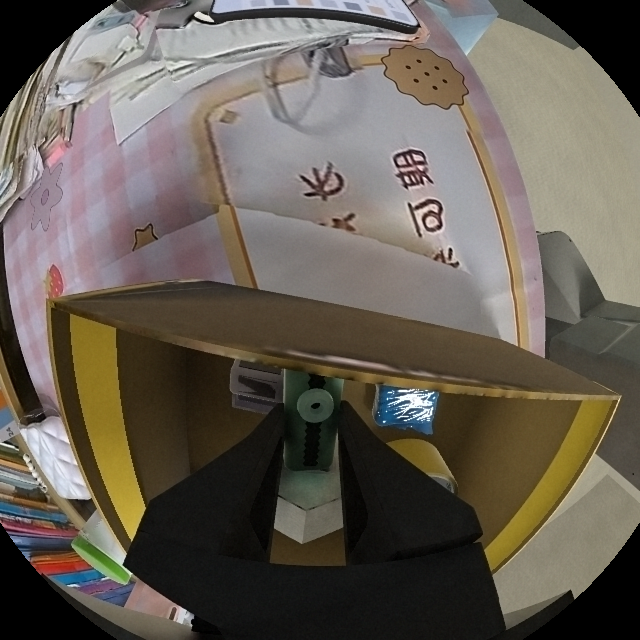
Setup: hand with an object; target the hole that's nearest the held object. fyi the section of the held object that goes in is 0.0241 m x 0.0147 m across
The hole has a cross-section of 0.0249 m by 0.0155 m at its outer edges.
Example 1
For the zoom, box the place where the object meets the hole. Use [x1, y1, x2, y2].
[230, 330, 410, 510]
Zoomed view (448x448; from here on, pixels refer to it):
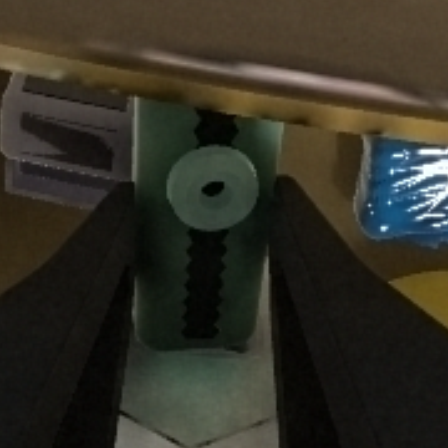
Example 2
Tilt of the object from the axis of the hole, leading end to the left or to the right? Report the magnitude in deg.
1° right
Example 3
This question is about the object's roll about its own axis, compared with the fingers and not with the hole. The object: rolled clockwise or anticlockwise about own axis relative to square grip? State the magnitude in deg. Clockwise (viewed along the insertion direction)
11° anticlockwise
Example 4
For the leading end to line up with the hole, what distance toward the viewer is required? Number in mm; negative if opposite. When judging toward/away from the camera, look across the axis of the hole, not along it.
-2.8
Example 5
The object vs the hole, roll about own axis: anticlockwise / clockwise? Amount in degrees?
11° anticlockwise
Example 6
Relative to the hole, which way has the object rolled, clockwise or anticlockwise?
Anticlockwise
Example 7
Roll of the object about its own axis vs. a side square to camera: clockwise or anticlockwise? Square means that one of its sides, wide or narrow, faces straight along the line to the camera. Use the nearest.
Anticlockwise
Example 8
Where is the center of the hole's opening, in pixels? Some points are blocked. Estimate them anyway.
(195, 327)
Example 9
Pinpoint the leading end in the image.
(192, 334)
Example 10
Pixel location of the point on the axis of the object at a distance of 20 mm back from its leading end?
(198, 258)
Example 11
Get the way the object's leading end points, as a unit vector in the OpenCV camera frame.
[-0.08, 0.98, 0.18]
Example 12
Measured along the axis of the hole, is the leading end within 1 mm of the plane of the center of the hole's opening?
Yes
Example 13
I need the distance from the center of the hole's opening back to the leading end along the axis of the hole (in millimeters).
0.3
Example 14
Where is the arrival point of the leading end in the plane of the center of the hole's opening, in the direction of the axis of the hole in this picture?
(192, 335)
